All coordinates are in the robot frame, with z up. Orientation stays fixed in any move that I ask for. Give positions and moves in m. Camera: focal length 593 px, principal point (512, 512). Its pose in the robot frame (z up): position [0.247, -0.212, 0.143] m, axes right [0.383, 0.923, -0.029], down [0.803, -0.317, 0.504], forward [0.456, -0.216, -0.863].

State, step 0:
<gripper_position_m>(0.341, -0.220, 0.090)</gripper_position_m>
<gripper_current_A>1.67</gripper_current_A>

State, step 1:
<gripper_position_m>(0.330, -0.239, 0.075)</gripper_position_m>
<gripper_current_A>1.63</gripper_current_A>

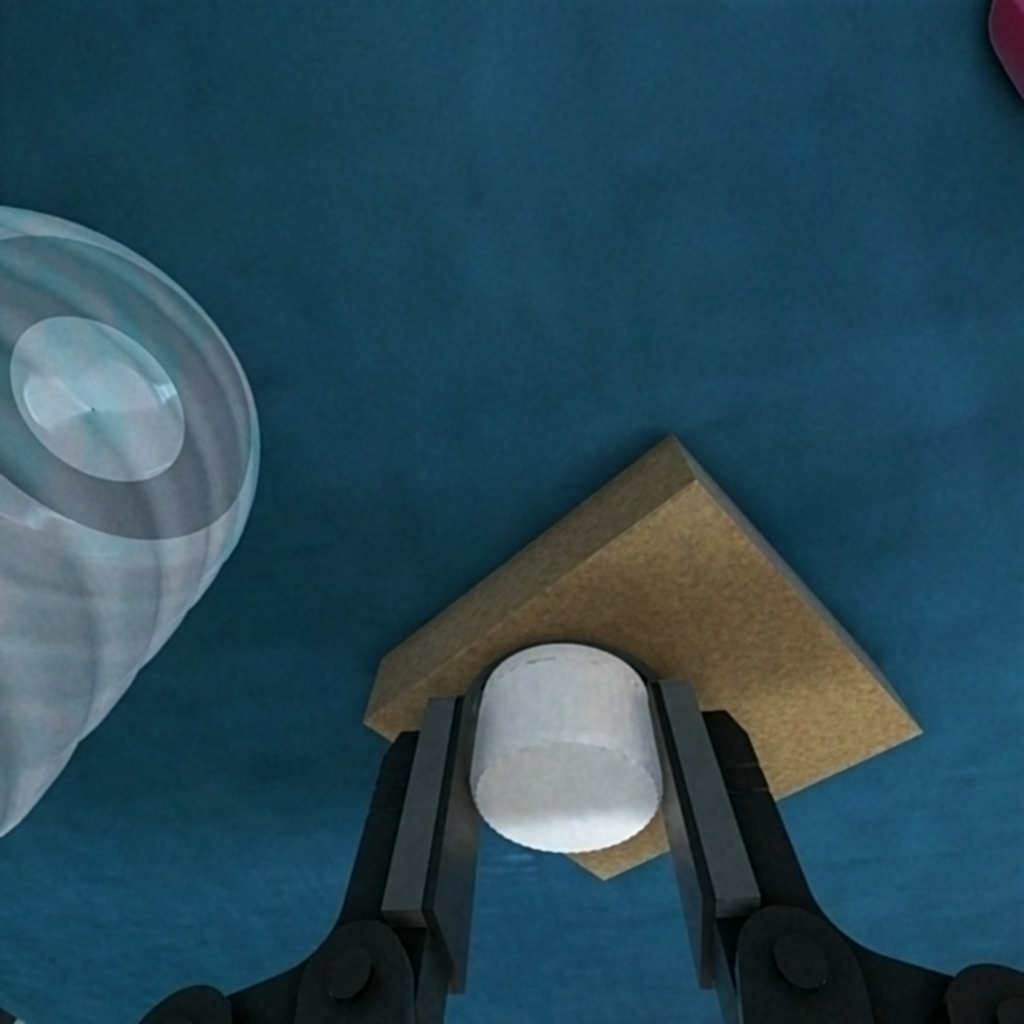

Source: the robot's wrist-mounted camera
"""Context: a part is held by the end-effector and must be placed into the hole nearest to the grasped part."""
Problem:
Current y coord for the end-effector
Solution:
-0.239 m
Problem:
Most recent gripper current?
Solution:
1.63 A
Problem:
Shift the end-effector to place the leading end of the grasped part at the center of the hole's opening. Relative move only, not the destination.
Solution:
(0.005, -0.001, -0.001)
